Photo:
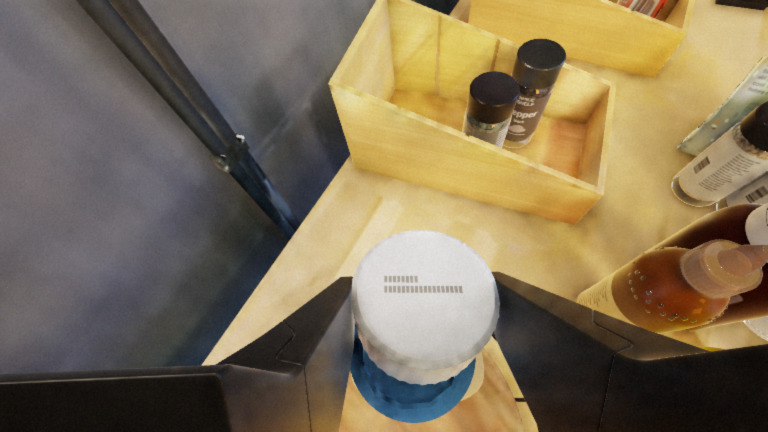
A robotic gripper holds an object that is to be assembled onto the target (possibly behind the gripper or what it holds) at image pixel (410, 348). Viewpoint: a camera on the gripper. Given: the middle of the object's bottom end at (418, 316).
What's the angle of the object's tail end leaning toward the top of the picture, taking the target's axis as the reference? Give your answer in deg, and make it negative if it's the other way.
+10
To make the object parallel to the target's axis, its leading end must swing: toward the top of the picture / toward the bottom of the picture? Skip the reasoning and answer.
up
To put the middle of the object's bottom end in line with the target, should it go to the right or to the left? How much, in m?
left, 0.0031 m
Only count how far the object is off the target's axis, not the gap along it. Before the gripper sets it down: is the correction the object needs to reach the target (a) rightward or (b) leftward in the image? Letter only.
b
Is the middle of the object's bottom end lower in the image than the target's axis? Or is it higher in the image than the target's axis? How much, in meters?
higher, 0.0093 m
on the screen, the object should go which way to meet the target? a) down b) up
a
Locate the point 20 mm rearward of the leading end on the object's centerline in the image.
(424, 291)
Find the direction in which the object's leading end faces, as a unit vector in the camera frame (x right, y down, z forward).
[0.00, 0.60, 0.80]
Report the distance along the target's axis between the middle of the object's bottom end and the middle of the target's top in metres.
Hard to tell from nearly end-on: roughly 0.0000 to 0.0070 m. A side view would help.
